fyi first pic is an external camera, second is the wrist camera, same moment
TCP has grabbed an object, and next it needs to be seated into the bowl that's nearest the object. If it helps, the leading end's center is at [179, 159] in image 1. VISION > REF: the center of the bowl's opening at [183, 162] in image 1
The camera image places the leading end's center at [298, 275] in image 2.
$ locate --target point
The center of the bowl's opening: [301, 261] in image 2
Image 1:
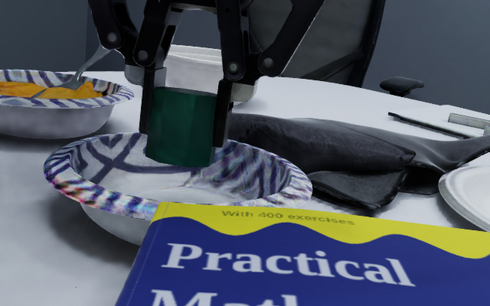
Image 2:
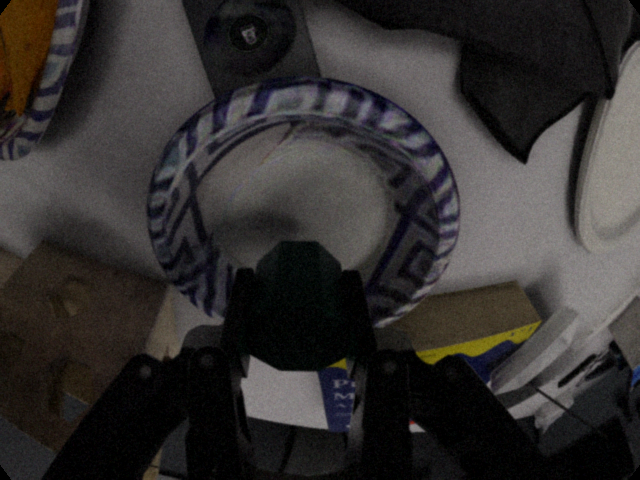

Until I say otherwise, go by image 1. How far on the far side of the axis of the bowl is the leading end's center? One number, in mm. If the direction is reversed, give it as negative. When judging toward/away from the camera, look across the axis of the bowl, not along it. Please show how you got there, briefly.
Image 1: leading end at [179, 159], bowl at [183, 162]
Image 2: leading end at [298, 275], bowl at [301, 261]
Let g be the gap along the axis, d the offset away from image 1's camera, and s the offset to the right in image 1
s ≈ -2.4 mm
In image 1 it looks 1.2 mm out along the axis: 0.95 g + 0.32 d = 1.2
In image 2 it looks 6.4 mm out along the axis: 0.67 g - 0.73 d - 0.17 s = 6.4
Solving: g = 3.1 mm, d = -5.4 mm
Answer: -5.4
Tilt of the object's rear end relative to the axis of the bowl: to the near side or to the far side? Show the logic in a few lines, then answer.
If it were straight, the object would be seen about 72° from end-on
It's seen about 79° from end-on
Its rear end leans 79 - 72 = 7° to the far side, so its leading end points to the near side
Answer: far side
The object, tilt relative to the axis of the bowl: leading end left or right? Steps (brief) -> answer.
Leading end at [179, 159]
30 mm back along its center line: [186, 108]
If it were straight, that would be at [184, 108]
The difference has a component of 1.6 px right
At about 1.79 px/mm, that's 1.6 / 1.79 = 0.9 mm
Its rear end leans asin(0.9 / 30) = 2° that way, so its leading end points left
Answer: left
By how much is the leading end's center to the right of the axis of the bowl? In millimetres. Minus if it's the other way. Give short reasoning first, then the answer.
Leading end at [179, 159], bowl at [183, 162]
Gap along the axis ≈ 3.0 mm
Pushed straight in, it lands at [179, 164]
Its miss has a component of 4.1 px left
Scale that way ≈ 1.73 px/mm
Offset = 4.1 / 1.73 = 2.4 mm
Answer: -2.4
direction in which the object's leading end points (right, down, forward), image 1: [-0.15, 0.98, 0.16]
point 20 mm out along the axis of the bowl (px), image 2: [300, 295]
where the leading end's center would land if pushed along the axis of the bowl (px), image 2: [299, 271]
